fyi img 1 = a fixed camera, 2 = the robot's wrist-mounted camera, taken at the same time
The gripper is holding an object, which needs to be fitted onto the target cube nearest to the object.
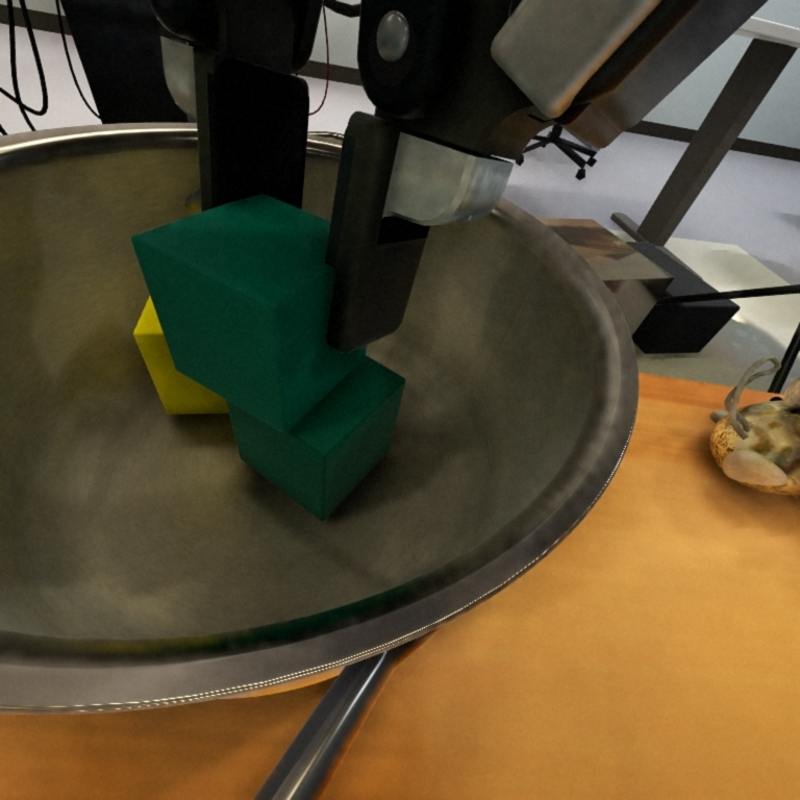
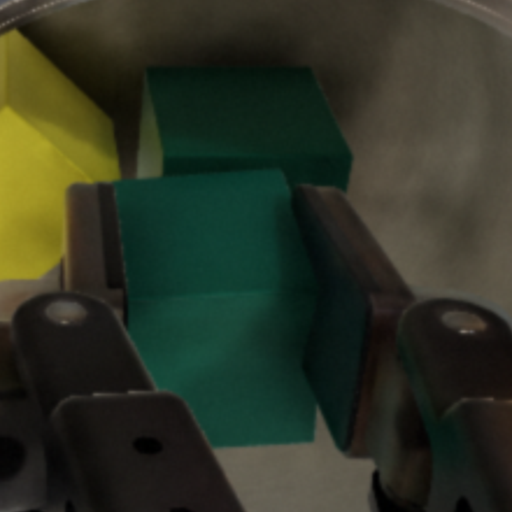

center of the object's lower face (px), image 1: [277, 363]
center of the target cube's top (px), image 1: [318, 380]
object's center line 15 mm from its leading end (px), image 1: [272, 308]
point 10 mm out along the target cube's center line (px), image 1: [319, 345]
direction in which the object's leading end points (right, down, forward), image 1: [-0.16, 0.68, 0.72]
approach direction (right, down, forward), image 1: [-0.15, 0.67, 0.73]
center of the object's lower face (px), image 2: [186, 248]
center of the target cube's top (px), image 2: [248, 231]
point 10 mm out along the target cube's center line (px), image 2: [260, 271]
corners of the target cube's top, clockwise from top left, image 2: [163, 154], [356, 154], [327, 302], [150, 301]
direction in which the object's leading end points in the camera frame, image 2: [0.02, -0.52, 0.85]
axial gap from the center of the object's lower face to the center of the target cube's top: 1 mm
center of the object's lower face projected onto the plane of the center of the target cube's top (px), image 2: [186, 246]
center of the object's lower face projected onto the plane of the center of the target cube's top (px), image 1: [277, 365]
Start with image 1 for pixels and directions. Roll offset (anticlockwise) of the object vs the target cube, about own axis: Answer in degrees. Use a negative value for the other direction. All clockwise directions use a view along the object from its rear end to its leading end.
+5
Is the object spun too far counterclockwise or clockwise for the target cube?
Counterclockwise
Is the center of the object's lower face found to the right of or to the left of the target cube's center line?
left
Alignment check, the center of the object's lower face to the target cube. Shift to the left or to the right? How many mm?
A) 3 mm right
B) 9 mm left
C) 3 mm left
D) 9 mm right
D
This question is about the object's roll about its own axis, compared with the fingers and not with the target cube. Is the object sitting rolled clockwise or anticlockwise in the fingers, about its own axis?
anticlockwise
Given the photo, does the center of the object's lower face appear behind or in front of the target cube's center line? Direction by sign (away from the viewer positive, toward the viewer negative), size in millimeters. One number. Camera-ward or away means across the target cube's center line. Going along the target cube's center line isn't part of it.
+5
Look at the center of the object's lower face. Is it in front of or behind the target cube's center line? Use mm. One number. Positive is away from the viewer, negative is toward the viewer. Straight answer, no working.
+5
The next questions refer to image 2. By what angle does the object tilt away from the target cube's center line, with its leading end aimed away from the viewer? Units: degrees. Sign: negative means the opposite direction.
+1
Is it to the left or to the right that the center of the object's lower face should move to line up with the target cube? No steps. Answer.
right
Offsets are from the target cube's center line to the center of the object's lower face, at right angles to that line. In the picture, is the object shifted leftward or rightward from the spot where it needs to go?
It's shifted leftward.
